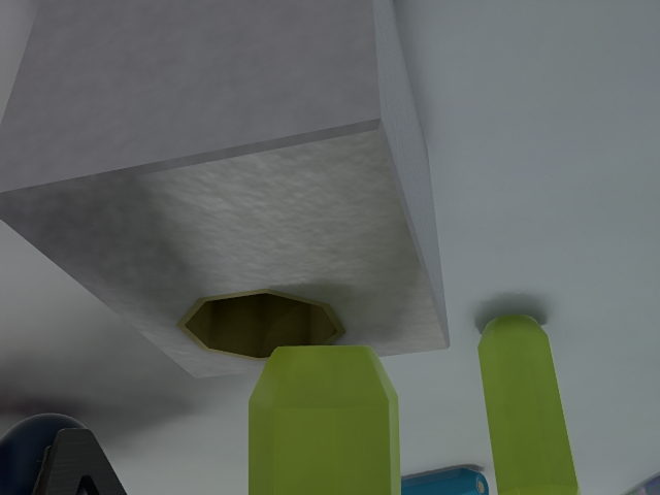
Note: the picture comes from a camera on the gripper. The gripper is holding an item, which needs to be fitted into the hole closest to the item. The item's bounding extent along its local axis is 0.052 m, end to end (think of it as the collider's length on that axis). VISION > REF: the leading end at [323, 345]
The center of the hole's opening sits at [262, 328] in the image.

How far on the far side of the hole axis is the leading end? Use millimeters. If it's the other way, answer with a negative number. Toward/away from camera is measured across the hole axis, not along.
-3.9
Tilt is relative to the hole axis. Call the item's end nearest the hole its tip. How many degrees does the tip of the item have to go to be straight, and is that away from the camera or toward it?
23°, away from the camera
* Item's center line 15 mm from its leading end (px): [325, 461]
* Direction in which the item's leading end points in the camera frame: [-0.01, -0.99, 0.15]
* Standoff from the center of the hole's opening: 4.2 mm
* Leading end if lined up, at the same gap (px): [260, 356]
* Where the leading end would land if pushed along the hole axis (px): [323, 317]
